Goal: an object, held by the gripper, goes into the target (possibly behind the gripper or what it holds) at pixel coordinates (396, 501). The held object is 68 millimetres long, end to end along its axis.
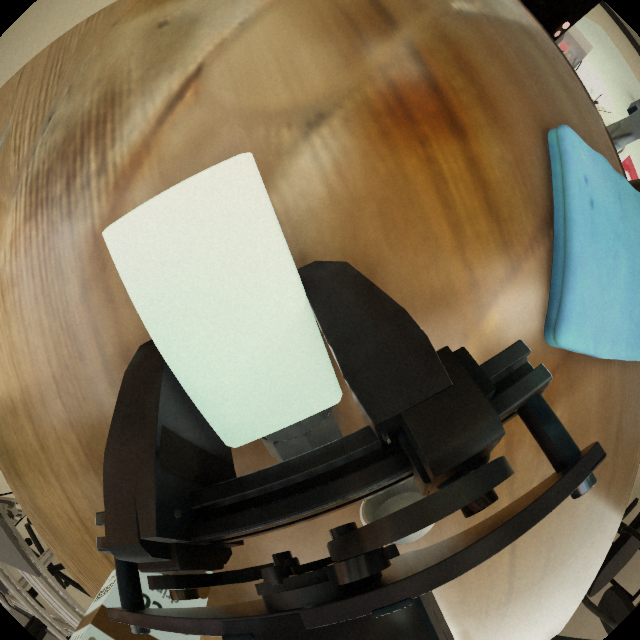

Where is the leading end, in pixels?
(308, 438)
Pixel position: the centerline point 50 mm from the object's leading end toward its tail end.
(221, 266)
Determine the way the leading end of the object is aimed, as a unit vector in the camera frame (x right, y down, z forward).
[0.41, 0.90, 0.15]
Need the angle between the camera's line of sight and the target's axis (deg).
43°
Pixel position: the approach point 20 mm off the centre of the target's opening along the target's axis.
(378, 463)
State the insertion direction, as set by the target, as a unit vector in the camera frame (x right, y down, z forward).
[0.41, 0.90, 0.15]
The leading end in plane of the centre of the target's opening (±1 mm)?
no
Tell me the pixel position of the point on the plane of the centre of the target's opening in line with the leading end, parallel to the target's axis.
(359, 524)
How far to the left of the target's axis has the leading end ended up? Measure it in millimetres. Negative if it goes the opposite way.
14.7
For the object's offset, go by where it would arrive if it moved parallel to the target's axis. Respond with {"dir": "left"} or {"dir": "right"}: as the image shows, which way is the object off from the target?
{"dir": "left"}
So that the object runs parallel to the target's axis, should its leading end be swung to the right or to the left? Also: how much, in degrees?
0°
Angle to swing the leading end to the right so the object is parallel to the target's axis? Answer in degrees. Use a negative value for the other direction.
0
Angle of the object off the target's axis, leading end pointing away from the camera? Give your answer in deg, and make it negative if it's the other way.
0
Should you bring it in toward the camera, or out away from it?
Out away from it
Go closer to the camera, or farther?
Farther.
